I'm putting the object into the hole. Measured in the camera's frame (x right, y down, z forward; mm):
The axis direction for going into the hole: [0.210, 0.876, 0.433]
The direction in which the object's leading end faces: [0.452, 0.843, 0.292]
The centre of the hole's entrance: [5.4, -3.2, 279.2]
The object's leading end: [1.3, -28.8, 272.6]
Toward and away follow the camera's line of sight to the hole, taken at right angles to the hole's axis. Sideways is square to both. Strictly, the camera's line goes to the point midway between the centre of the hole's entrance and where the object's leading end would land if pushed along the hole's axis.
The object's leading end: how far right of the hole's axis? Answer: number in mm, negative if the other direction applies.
1.8

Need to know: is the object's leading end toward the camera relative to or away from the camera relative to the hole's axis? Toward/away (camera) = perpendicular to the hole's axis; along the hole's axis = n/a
away

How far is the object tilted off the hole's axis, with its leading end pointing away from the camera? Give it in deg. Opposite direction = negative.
-8

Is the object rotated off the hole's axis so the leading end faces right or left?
right
